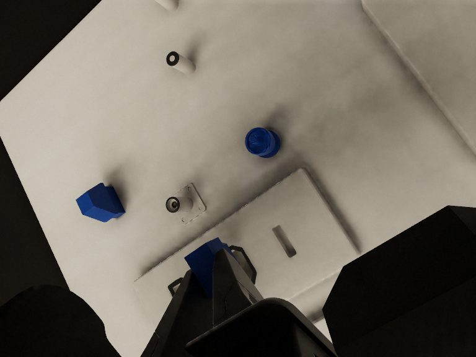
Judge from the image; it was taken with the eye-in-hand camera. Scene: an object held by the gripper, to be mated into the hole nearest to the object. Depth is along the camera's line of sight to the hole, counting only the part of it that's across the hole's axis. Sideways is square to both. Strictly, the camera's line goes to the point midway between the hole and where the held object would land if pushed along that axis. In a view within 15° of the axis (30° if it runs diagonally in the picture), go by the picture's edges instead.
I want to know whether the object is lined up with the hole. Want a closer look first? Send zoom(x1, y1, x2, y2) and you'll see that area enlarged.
zoom(160, 190, 270, 300)
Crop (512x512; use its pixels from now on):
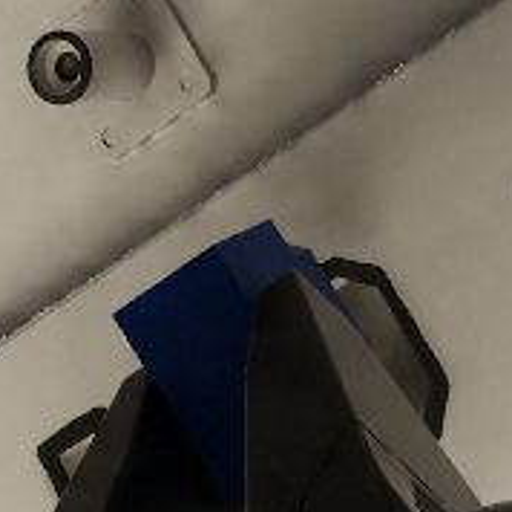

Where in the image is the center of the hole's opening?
[369, 356]

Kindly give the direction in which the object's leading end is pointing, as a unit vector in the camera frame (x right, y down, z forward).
[0.29, -0.02, 0.96]

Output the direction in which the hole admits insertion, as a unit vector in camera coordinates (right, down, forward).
[0.38, 0.03, 0.92]

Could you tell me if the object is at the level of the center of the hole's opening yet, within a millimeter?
No

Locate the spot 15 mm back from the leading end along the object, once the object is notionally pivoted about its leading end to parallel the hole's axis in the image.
[248, 342]

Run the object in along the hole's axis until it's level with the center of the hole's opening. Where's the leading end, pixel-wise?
[355, 305]

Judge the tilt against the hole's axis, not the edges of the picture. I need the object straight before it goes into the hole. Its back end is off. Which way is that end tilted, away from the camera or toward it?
Toward the camera.

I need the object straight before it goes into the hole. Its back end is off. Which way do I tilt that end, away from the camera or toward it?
Away from the camera.

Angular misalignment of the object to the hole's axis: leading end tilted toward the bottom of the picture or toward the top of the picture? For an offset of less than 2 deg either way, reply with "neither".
Up

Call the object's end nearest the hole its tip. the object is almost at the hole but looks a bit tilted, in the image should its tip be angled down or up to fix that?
its tip should be angled down.
